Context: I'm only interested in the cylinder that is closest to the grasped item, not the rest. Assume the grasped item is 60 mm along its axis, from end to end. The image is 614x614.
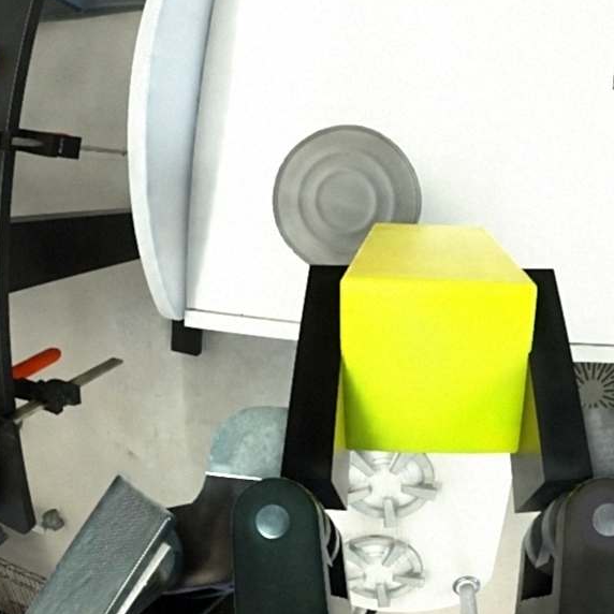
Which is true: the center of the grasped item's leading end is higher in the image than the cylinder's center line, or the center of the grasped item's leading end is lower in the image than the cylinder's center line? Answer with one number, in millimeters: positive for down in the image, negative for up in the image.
20.0
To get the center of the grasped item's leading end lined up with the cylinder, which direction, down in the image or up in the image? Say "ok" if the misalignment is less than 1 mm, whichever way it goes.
Up
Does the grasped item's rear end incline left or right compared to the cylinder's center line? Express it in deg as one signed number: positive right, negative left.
0
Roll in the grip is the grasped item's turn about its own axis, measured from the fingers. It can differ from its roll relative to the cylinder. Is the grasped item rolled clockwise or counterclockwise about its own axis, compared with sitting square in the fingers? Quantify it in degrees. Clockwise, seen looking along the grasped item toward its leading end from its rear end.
Clockwise, 1 degree
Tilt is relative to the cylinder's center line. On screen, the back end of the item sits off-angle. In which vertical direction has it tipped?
Down
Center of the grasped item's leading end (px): (427, 279)
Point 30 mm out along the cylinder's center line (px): (325, 205)
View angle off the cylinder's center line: 8 degrees
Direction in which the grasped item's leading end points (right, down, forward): [0.00, -0.18, 0.98]
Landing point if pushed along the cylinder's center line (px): (426, 273)
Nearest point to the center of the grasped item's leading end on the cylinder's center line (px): (337, 203)
